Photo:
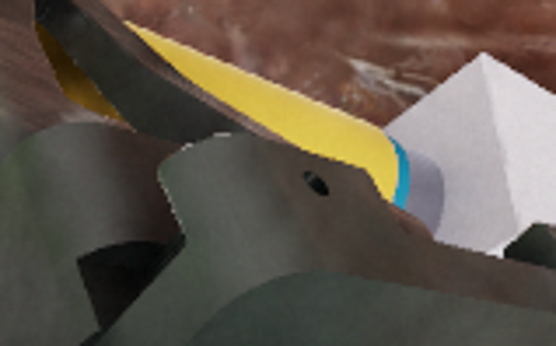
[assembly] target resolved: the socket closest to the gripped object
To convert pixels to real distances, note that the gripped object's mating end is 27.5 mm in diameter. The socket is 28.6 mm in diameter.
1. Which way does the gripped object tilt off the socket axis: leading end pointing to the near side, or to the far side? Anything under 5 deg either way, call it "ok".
ok
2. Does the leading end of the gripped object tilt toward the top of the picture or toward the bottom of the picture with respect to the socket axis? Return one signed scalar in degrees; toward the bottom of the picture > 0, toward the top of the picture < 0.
0
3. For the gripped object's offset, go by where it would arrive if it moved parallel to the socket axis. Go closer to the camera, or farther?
Farther.
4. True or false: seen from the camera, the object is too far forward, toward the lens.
True
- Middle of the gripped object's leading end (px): (364, 200)
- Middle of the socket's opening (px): (392, 215)
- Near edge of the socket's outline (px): (435, 234)
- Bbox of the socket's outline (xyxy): [345, 150, 444, 283]
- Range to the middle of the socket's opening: 21.9 cm
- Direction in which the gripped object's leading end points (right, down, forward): [0.75, 0.32, 0.57]
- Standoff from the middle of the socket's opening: 10.8 mm
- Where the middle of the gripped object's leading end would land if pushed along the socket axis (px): (404, 218)
